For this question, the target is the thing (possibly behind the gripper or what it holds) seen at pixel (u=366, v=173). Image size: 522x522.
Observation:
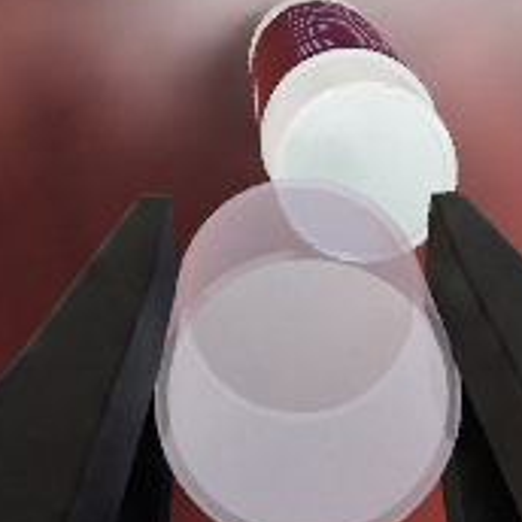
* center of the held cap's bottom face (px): (300, 300)
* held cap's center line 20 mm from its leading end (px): (306, 380)
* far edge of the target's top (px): (391, 260)
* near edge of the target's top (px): (339, 85)
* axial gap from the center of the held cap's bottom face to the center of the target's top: 26.0 mm
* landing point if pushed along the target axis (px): (287, 224)
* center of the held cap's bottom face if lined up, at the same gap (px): (395, 238)
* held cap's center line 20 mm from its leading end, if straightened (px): (314, 383)
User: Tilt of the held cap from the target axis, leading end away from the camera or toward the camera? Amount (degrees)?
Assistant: away, 1°
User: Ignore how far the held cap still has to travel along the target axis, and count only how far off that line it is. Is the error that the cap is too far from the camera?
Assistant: Yes
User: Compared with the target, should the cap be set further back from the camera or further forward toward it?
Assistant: Further forward
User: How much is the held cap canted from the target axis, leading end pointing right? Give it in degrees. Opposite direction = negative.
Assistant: 2
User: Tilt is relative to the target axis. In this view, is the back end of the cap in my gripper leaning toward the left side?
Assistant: Yes
